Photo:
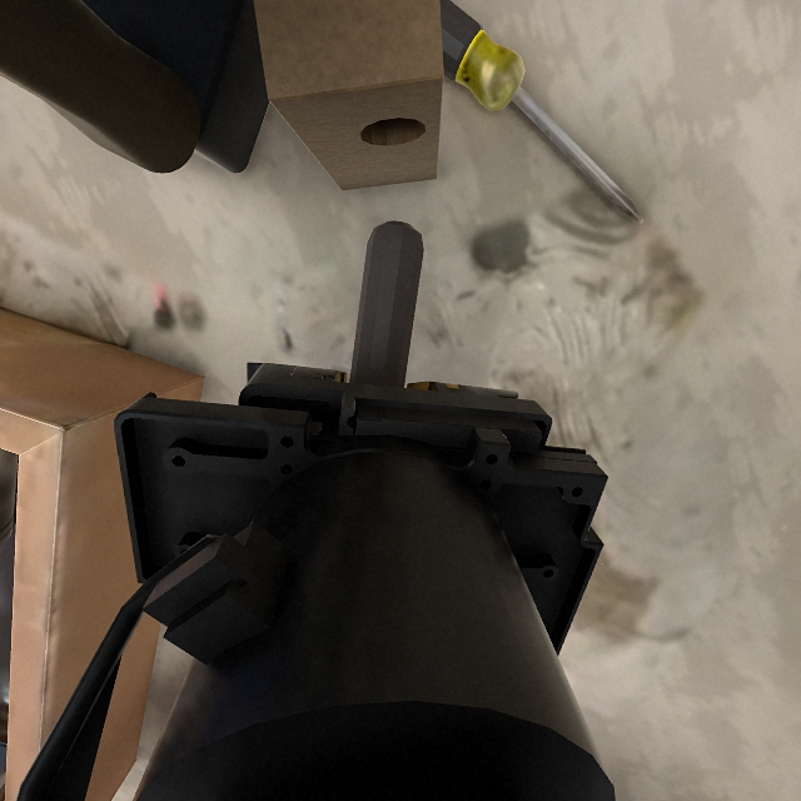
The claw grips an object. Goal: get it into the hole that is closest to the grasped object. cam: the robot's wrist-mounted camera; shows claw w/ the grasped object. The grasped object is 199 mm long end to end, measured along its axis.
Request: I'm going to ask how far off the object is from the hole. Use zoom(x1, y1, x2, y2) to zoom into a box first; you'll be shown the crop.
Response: zoom(110, 0, 530, 420)
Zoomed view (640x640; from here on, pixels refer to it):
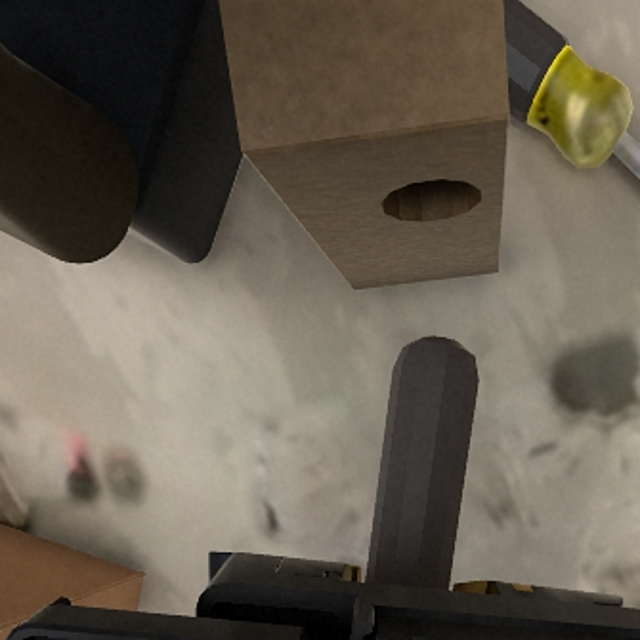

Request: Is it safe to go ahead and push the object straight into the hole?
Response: Not yet. Swing the object's rear end 12° right and 8° farther from the camera, pivoting on its leading end. Move the object 0.9 mm right and 4.4 mm closer to the camera. Then slide it straight in.
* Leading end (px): [440, 343]
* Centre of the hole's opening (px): [431, 202]
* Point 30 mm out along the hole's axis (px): [442, 331]
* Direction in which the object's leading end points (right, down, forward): [0.12, -0.99, -0.11]
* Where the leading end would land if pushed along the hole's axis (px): [428, 209]
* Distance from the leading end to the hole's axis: 4.5 mm
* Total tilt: 15°
